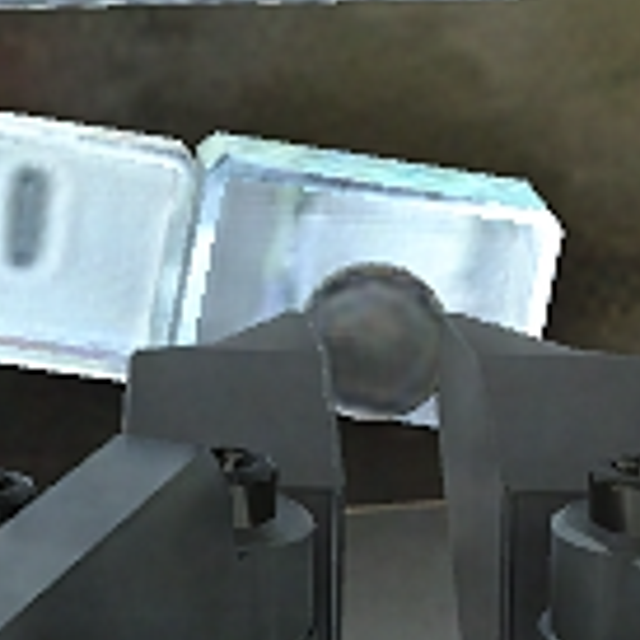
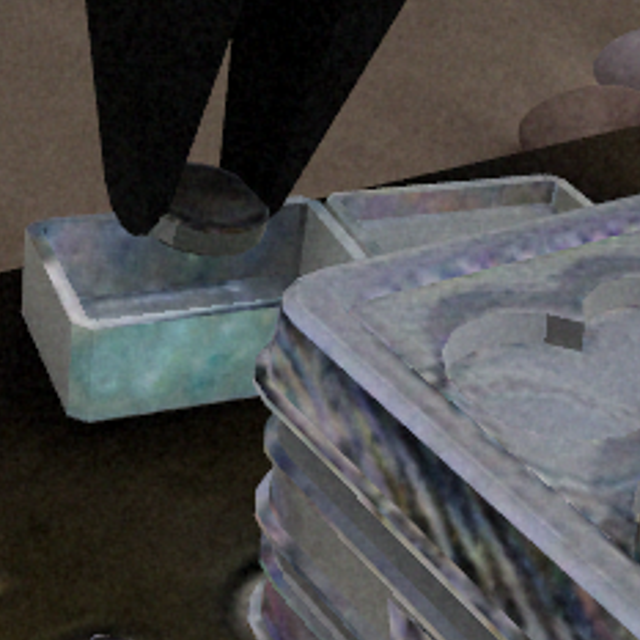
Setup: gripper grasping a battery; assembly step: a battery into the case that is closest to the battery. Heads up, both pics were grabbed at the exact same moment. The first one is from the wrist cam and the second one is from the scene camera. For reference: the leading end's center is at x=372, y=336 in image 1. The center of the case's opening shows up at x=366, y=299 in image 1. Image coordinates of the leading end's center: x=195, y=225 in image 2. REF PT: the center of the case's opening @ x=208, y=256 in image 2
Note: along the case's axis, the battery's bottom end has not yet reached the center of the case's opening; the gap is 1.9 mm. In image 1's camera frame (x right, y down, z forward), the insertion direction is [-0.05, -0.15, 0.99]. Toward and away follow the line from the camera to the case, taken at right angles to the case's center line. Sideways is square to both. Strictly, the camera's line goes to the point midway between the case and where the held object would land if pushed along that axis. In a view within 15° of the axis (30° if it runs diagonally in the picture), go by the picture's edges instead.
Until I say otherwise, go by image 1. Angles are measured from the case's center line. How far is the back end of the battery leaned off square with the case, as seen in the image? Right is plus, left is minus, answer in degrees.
-3°
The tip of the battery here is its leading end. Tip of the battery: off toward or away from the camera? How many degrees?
Away, 8°
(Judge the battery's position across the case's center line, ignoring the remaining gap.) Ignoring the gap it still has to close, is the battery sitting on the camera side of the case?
No
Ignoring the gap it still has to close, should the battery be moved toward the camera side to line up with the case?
Yes
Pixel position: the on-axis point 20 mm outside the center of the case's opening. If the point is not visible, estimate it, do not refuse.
x=410, y=385
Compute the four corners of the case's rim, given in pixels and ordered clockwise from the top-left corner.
x=224, y=175, x=546, y=226, x=506, y=421, x=187, y=372
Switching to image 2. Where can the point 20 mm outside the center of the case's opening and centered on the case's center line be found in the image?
x=232, y=35
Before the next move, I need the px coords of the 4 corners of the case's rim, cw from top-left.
x=39, y=226, x=306, y=202, x=378, y=286, x=88, y=321
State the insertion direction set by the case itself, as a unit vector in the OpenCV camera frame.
[-0.15, 0.90, 0.42]
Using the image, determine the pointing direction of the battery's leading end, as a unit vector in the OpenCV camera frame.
[-0.30, 0.86, 0.42]
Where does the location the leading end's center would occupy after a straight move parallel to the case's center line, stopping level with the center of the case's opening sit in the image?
x=193, y=244
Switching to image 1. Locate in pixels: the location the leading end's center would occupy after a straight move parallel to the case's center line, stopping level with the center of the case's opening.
x=369, y=328
